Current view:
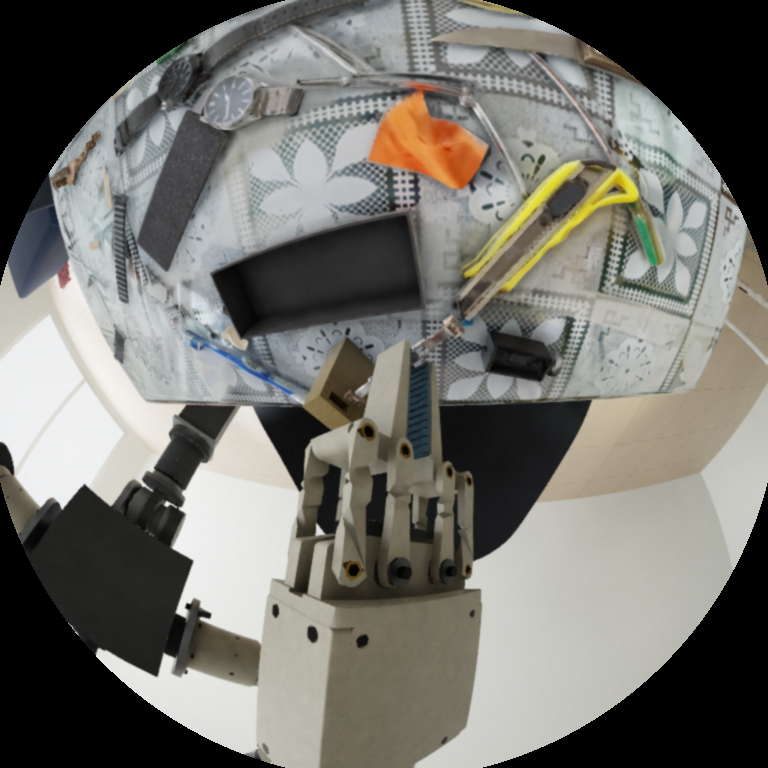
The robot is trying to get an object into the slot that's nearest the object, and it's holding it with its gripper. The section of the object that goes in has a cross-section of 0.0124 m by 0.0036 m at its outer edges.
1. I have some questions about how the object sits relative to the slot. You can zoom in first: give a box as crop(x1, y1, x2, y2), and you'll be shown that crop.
crop(300, 360, 400, 460)
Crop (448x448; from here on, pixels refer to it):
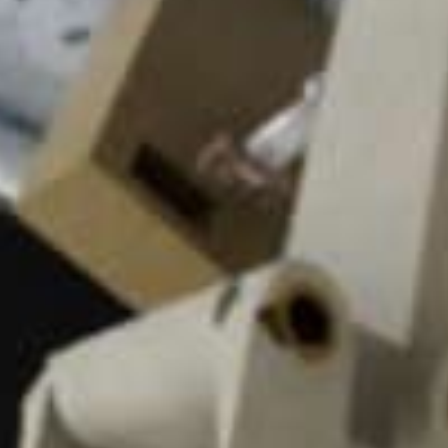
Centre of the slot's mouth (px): (174, 188)
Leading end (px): (231, 180)
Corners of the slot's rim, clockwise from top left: (141, 137), (217, 203), (206, 238), (128, 171)
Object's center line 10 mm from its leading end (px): (279, 145)
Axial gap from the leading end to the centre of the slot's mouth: 12 mm
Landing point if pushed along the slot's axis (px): (178, 210)
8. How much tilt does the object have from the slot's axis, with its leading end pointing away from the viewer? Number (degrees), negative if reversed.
-3
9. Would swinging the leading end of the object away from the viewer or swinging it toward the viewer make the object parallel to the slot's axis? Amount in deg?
3° away
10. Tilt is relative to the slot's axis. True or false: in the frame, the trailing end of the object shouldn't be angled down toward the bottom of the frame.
False
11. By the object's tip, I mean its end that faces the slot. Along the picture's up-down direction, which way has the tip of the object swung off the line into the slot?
Downward
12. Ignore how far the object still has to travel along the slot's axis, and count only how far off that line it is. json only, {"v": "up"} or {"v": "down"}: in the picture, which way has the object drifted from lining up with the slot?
{"v": "down"}
